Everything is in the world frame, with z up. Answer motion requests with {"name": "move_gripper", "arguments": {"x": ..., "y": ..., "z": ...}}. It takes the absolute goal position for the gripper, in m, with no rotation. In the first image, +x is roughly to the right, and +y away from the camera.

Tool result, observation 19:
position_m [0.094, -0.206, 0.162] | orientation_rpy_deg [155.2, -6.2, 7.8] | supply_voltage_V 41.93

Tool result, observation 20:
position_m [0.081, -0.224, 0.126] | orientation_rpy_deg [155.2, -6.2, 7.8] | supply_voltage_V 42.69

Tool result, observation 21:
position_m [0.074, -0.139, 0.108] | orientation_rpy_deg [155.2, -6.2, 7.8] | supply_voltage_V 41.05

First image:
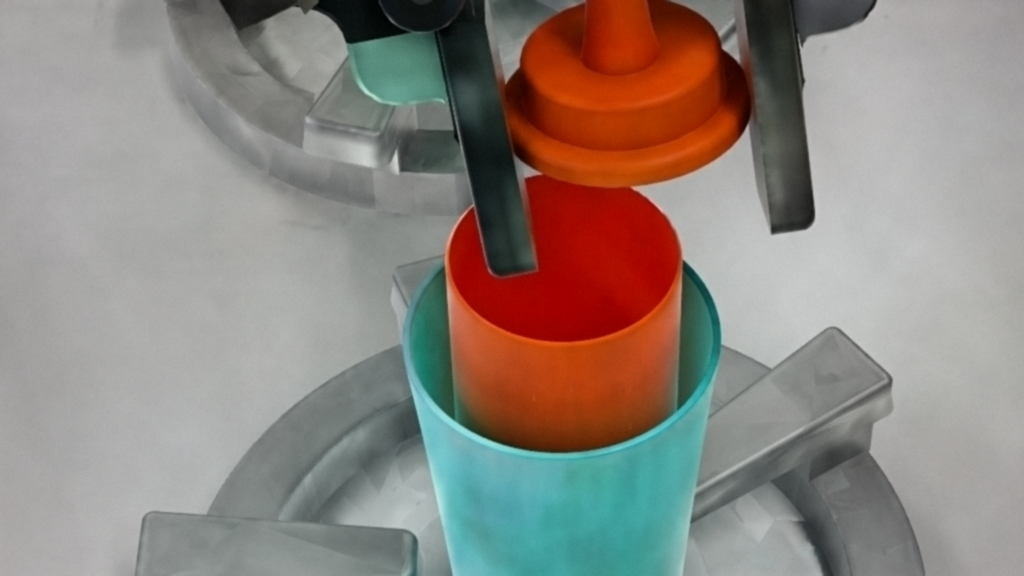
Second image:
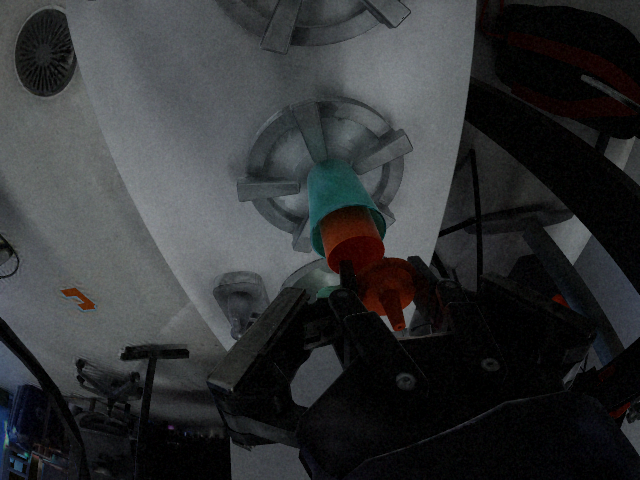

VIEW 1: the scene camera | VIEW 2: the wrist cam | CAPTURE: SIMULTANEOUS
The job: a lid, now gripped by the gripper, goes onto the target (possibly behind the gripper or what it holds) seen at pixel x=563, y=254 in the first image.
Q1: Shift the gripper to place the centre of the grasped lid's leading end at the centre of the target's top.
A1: {"name": "move_gripper", "arguments": {"x": 0.065, "y": -0.144, "z": 0.084}}
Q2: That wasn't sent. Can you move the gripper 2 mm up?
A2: {"name": "move_gripper", "arguments": {"x": 0.074, "y": -0.139, "z": 0.110}}
